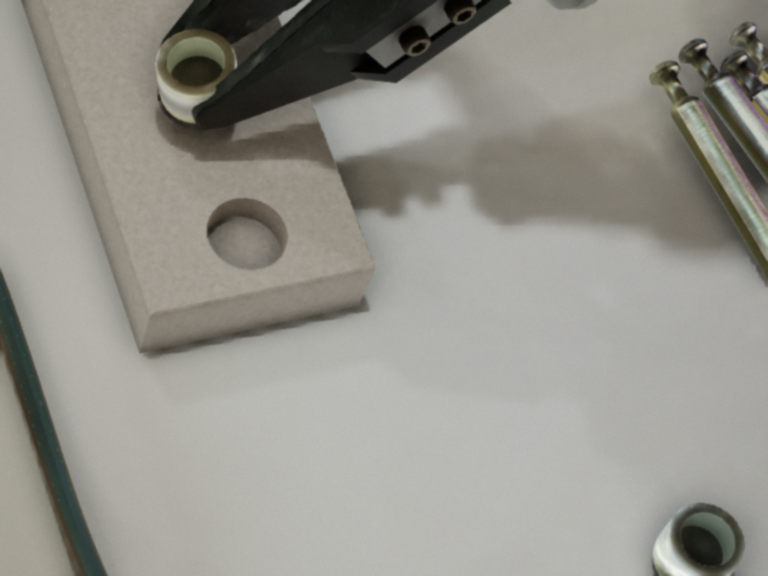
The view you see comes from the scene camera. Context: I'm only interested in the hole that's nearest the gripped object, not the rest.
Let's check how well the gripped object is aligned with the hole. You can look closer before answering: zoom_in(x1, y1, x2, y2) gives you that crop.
zoom_in(130, 30, 300, 200)
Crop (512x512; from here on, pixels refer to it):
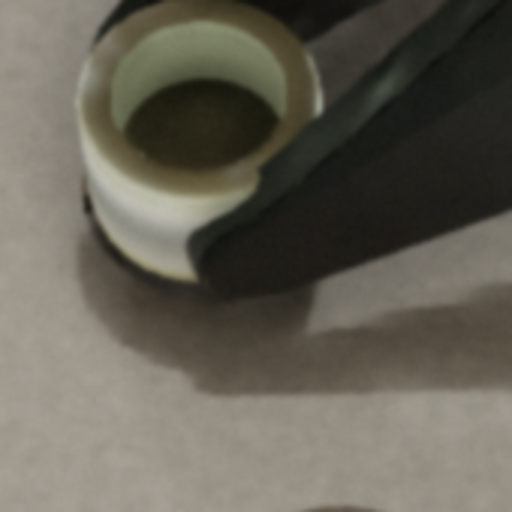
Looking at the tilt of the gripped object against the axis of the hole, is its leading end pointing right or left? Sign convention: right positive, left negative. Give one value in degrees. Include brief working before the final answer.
Leading end at (207, 195)
10 mm back along its center line: (199, 109)
If it were straight, that would be at (232, 106)
The difference has a component of 30.7 px left
At about 16.34 px/mm, that's 30.7 / 16.34 = 1.9 mm
Its back end leans asin(1.9 / 10) = 11° that way, so its leading end points right
Final answer: 11
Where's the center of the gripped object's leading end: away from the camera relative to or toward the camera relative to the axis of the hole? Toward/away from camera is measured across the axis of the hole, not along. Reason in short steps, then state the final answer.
Leading end at (207, 195), hole at (202, 198)
Gap along the axis ≈ 7.1 mm
Pushed straight in, it lands at (190, 255)
Its miss has a component of 58.4 px toward the camera
Scale that way ≈ 12.99 px/mm
Offset = 58.4 / 12.99 = 4.5 mm
Final answer: Toward
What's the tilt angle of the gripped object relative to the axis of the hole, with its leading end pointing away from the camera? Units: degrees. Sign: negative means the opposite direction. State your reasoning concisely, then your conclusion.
Leading end at (207, 195)
10 mm back along its center line: (199, 109)
If it were straight, that would be at (232, 106)
The difference has a component of 9.9 px toward the camera
At about 13.34 px/mm, that's 9.9 / 13.34 = 0.7 mm
Its back end leans asin(0.7 / 10) = 4° that way, so its leading end points away from the camera
Final answer: 4
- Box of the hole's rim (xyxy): [82, 97, 321, 300]
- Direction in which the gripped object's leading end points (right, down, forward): [-0.02, 0.45, 0.89]
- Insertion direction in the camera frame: [-0.22, 0.47, 0.85]
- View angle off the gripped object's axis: 32 degrees
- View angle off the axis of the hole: 34 degrees
